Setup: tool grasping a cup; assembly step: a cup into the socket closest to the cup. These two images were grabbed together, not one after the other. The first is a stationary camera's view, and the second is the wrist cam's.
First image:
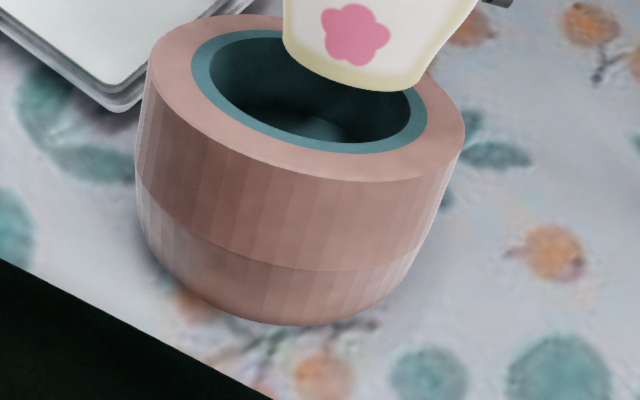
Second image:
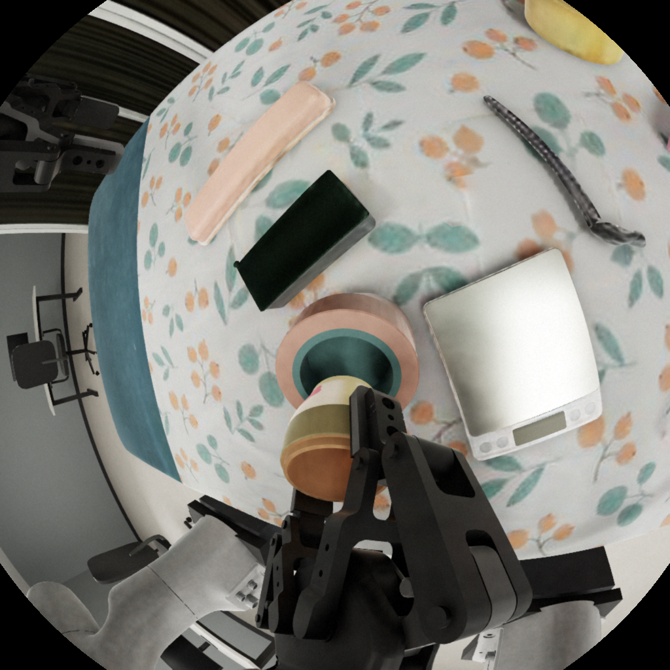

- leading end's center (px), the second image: (344, 400)

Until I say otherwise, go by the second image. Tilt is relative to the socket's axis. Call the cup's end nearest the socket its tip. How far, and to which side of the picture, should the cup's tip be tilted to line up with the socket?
2° to the right

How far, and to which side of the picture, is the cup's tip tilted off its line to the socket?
2° to the left
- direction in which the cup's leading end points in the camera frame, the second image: [0.09, -0.48, 0.88]

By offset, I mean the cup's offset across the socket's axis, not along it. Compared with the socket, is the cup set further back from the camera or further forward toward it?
Further back

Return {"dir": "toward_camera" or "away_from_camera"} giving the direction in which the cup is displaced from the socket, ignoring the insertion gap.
{"dir": "away_from_camera"}
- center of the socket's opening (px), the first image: (311, 86)
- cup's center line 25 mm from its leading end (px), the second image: (341, 431)
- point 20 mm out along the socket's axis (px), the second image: (343, 399)
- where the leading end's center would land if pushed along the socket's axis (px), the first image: (343, 85)
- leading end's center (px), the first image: (351, 58)
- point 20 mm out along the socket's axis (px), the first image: (328, 21)
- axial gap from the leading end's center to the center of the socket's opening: 9 mm

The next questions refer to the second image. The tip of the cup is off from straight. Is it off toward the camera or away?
toward

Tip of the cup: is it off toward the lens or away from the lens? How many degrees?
Toward the lens, 2°
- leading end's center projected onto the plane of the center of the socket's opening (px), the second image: (345, 392)
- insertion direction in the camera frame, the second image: [0.12, -0.44, 0.89]
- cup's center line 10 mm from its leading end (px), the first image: (361, 25)
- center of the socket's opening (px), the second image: (346, 378)

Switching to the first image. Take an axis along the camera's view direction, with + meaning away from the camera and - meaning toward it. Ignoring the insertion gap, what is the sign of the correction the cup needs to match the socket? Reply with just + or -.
-

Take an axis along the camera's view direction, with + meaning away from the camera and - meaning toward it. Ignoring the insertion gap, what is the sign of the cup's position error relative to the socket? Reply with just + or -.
+

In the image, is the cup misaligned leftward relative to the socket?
No

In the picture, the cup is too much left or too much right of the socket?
Too much right
